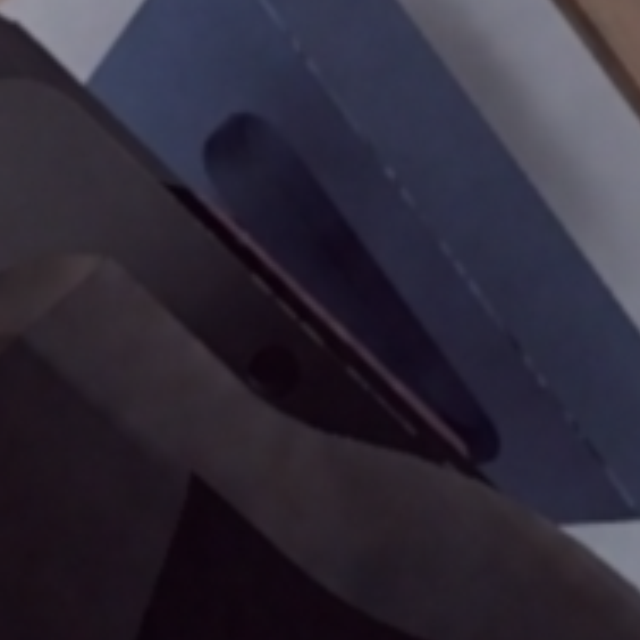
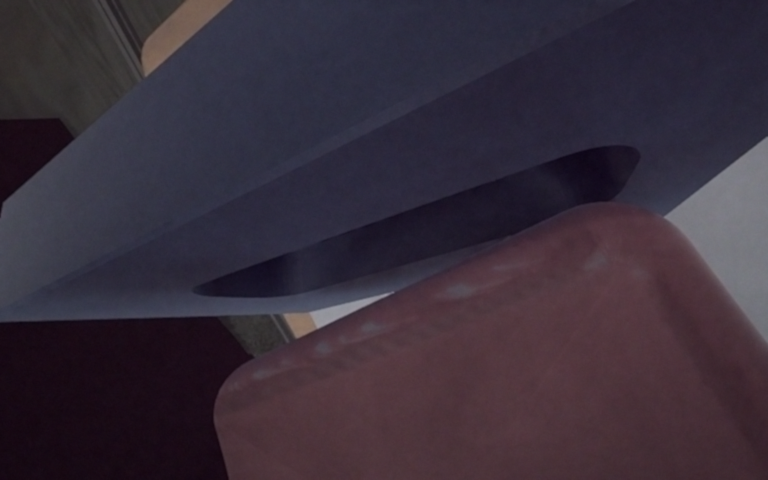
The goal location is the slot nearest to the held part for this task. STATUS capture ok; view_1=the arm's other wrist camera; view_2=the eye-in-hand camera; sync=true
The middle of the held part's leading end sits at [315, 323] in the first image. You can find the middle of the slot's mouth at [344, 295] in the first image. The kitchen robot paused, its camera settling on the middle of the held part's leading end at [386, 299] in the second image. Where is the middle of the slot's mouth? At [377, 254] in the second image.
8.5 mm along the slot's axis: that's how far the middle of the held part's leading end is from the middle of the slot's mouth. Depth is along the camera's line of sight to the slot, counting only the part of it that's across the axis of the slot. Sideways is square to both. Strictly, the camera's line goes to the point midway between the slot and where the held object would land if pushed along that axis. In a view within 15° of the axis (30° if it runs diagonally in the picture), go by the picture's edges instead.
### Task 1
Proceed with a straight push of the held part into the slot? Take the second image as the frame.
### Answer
Not yet. Swing the held part's tail end 12 degrees left, pivoting on its leading end. Then push it straight in.

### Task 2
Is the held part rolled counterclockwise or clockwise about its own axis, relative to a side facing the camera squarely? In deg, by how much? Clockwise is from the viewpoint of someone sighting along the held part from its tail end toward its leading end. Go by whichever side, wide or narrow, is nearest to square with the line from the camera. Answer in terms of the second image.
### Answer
27 degrees counterclockwise
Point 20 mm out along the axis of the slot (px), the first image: [271, 359]
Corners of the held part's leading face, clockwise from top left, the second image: [213, 374], [610, 180], [587, 212], [292, 349]
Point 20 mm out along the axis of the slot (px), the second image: [396, 369]
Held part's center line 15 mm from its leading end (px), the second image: [420, 385]
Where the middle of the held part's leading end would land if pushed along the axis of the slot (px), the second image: [378, 253]
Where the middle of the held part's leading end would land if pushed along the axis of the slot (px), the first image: [345, 296]
